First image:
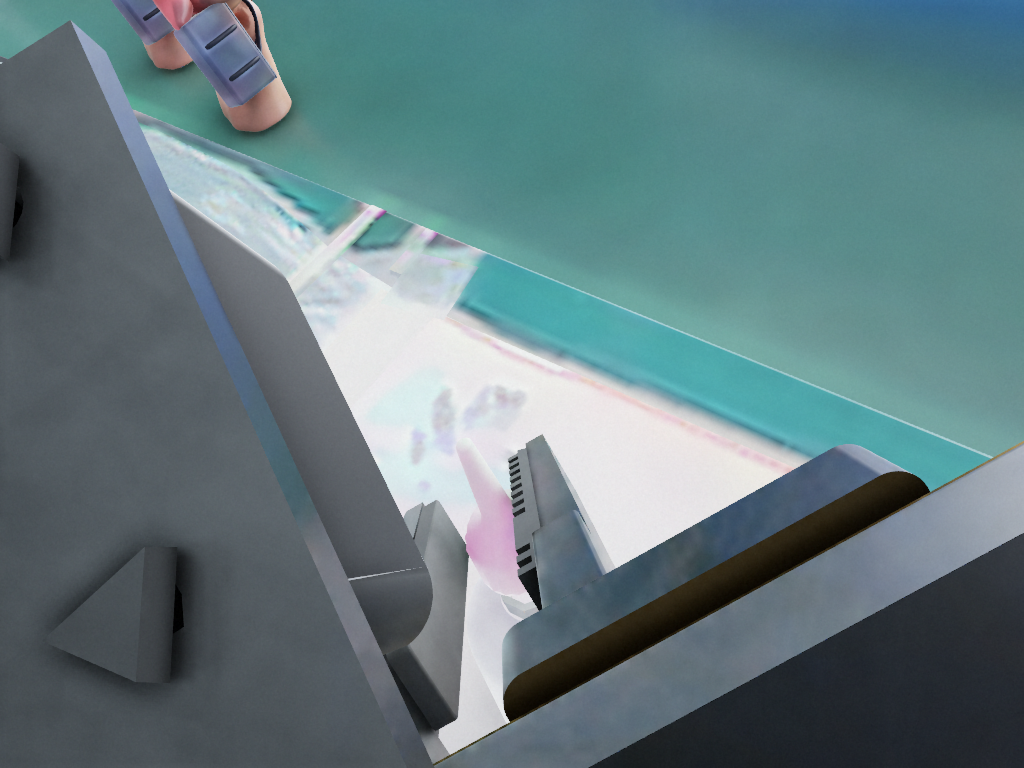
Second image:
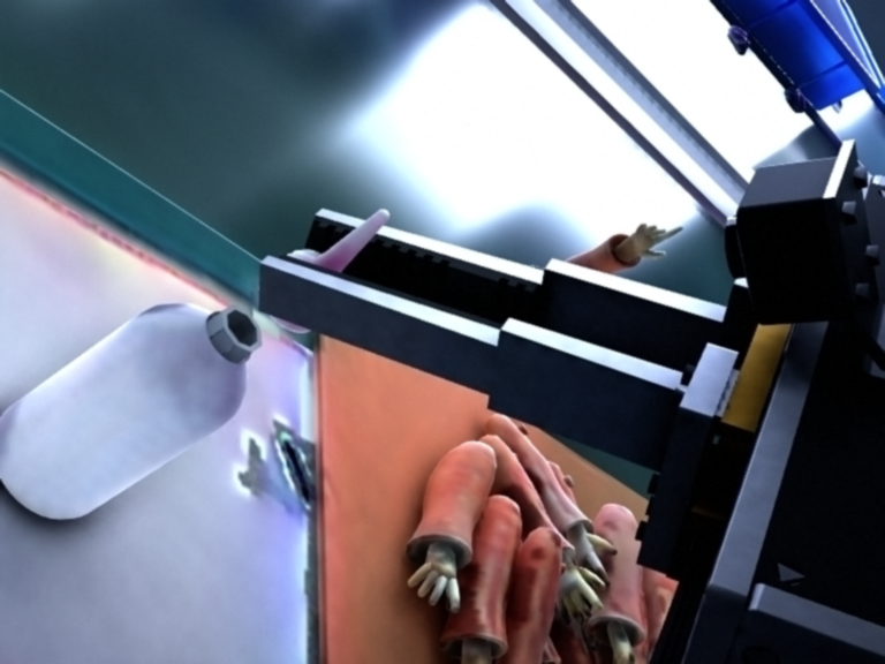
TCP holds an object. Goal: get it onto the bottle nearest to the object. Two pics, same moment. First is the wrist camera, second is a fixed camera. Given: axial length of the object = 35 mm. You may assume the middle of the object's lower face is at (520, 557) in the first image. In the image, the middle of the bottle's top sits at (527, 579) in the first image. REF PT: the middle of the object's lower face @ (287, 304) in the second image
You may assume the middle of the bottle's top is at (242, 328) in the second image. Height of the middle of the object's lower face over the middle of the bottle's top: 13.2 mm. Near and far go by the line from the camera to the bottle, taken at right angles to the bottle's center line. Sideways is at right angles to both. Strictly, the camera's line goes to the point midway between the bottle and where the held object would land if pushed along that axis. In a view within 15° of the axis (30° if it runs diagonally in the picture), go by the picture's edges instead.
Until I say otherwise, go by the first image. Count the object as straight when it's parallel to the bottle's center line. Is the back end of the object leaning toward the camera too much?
No
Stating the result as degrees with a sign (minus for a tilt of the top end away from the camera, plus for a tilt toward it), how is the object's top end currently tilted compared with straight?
-7.0°
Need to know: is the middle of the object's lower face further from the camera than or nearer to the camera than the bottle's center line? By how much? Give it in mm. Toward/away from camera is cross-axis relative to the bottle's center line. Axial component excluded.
1.6 mm nearer
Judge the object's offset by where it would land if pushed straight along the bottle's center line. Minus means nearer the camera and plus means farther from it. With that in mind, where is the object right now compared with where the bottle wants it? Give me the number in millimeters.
-1.6 mm
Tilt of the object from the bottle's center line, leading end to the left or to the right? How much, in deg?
0.6° right
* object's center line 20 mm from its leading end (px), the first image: (488, 497)
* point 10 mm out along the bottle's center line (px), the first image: (516, 559)
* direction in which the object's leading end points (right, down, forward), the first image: [0.28, 0.65, 0.70]
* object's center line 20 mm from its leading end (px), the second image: (341, 253)
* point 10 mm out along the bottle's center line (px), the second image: (271, 307)
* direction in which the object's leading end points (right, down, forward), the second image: [-0.67, 0.55, 0.50]
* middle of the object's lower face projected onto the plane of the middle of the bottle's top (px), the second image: (248, 331)
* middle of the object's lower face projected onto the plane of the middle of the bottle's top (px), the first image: (534, 584)
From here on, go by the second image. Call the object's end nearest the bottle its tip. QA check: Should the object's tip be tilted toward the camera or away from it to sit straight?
The tip should be tilted 1.8° toward the camera.
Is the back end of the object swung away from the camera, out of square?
No
